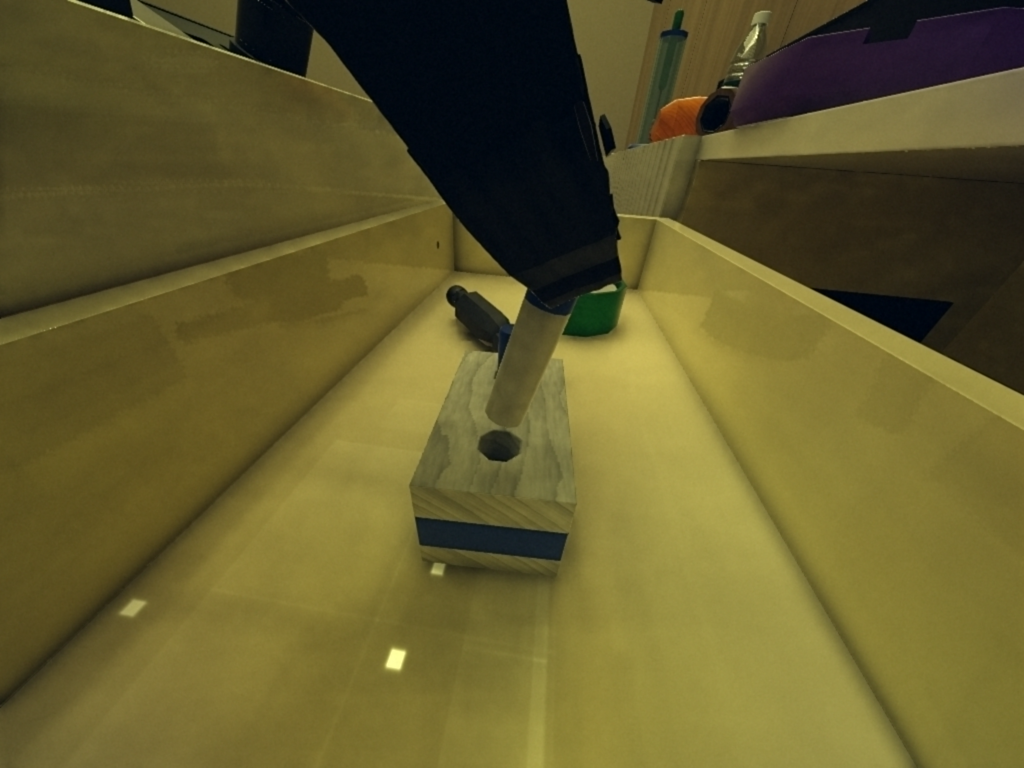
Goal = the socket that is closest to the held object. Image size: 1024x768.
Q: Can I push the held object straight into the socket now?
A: No. Swing the held object's top 14 deg left, pivoting on its bottom. Shift the held object 0.5 mm left and 2.6 mm away from the camera. Then guide it straight in.
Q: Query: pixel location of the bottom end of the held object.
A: [503, 414]
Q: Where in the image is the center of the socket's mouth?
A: [499, 444]
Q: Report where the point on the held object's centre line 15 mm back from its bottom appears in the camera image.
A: [525, 359]
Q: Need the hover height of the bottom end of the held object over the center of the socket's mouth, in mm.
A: 11.7 mm
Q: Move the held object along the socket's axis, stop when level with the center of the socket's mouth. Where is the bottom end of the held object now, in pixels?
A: [501, 452]
